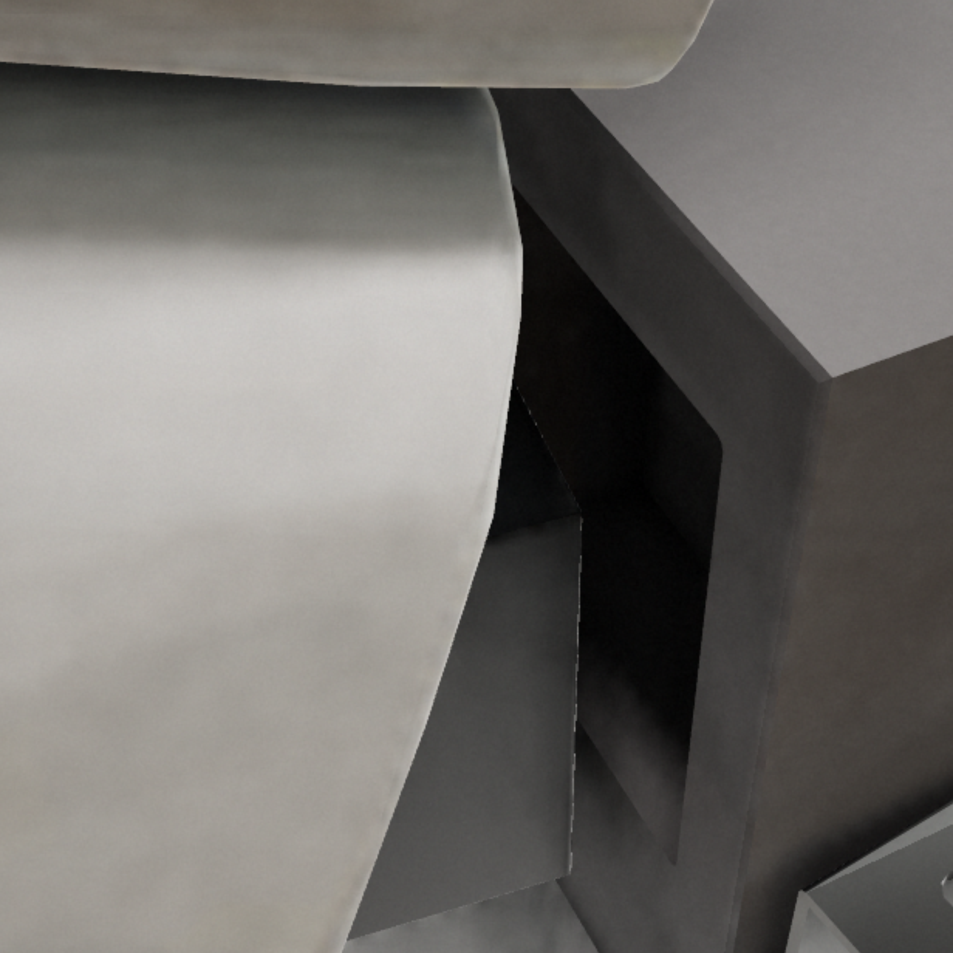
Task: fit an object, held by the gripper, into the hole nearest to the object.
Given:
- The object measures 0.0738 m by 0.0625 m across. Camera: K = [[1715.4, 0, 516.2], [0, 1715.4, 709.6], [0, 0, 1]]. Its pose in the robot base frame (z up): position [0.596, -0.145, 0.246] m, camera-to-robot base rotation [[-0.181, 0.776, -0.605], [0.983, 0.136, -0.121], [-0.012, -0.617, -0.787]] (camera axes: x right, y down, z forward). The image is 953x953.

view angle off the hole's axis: 71°

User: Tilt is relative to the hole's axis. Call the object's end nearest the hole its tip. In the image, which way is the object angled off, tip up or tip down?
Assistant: Tip down

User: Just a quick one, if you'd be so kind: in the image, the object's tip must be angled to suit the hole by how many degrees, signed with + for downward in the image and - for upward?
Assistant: -5°

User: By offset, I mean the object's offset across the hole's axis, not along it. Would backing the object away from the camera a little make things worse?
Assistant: Yes

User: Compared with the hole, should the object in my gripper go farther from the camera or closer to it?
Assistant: It should go closer to the camera.
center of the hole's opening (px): [566, 507]

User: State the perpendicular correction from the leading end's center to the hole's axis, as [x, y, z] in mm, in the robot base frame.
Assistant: [8.0, 5.9, 14.5]
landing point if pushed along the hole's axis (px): [532, 535]
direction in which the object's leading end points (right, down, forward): [0.94, -0.26, 0.20]

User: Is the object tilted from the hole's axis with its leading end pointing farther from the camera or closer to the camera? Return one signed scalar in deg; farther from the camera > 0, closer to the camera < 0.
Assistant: -4

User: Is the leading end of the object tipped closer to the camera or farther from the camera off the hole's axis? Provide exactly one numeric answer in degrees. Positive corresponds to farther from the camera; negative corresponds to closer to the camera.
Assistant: -4
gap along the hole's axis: 5.1 mm

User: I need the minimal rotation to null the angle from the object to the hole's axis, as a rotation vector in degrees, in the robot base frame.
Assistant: [0, 0, 7]
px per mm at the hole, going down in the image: 7.9
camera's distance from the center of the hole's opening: 21.9 cm

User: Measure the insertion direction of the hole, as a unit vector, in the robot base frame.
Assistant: [-0.59, 0.80, 0.00]
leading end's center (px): [499, 547]
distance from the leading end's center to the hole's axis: 17.6 mm
